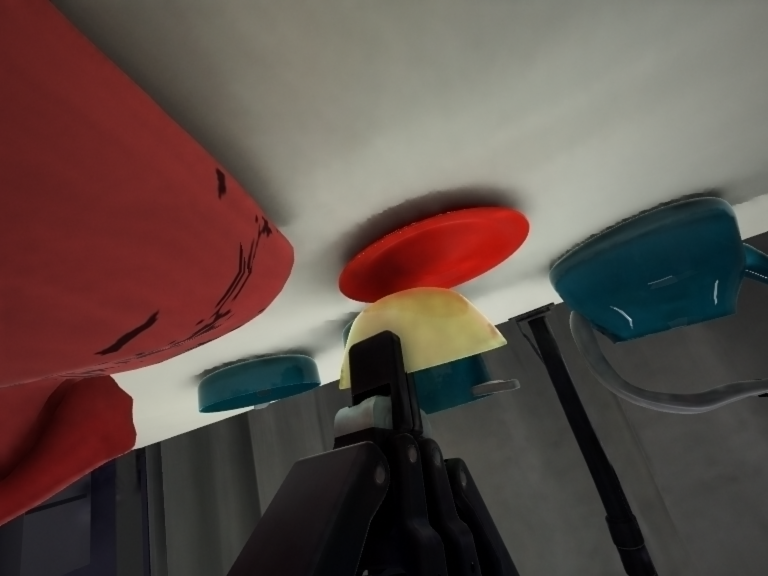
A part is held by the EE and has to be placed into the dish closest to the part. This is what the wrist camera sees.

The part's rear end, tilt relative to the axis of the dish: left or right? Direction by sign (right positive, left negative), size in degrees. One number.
-1
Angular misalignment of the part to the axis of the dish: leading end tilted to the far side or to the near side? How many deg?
Near side, 6°
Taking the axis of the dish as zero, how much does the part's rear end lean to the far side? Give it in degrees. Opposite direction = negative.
+6
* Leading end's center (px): (401, 296)
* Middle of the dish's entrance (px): (430, 266)
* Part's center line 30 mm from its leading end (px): (418, 354)
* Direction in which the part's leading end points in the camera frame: [-0.26, -0.94, 0.22]
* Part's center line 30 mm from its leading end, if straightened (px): (419, 353)
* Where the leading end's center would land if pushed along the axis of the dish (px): (395, 276)
